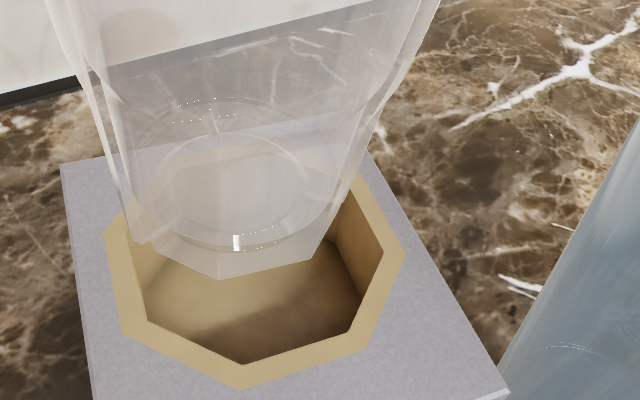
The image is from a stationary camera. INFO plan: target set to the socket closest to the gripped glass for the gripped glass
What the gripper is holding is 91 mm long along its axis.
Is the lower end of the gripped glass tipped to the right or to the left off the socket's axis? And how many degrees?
3 deg left

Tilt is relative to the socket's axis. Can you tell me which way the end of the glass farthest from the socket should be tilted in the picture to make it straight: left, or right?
Left

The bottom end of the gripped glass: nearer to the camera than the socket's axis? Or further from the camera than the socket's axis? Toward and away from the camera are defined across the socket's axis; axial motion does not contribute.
Further

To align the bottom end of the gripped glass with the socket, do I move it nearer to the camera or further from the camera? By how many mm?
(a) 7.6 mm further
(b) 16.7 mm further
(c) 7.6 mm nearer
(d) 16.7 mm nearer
d
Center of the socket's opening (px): (256, 242)
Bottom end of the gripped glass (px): (233, 187)
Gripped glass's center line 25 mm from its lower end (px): (236, 123)
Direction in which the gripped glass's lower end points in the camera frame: [-0.15, 0.65, 0.74]
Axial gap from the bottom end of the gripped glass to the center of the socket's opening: 5.0 mm
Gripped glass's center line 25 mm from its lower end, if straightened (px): (231, 125)
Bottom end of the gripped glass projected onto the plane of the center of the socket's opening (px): (233, 198)
